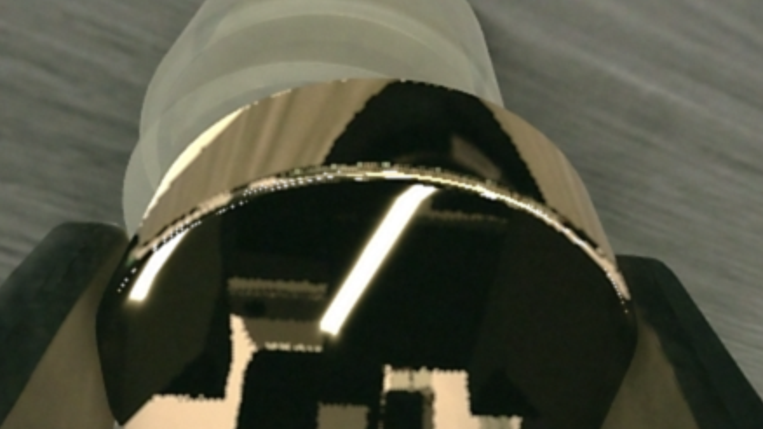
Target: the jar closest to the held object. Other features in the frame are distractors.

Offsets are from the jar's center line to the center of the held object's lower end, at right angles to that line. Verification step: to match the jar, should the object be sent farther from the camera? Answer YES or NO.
NO
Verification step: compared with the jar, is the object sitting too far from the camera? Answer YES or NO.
YES
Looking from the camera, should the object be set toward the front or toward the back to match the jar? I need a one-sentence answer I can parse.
It should be set toward the front.
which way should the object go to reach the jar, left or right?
left
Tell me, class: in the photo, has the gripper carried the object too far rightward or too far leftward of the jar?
It has carried it too far rightward.
